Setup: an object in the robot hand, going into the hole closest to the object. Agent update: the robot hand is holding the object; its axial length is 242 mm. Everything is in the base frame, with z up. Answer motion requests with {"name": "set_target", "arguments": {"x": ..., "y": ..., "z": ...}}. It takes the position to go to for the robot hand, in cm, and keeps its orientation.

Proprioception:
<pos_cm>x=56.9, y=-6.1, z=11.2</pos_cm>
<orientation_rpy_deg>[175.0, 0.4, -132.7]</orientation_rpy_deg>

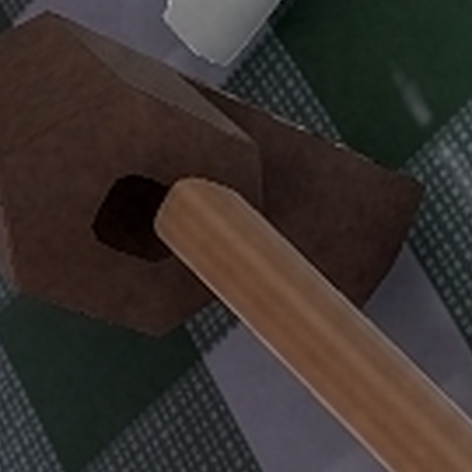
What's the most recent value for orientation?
[175.0, 0.4, -132.7]
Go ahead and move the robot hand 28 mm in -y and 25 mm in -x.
{"name": "set_target", "arguments": {"x": 54.4, "y": -8.9, "z": 11.2}}
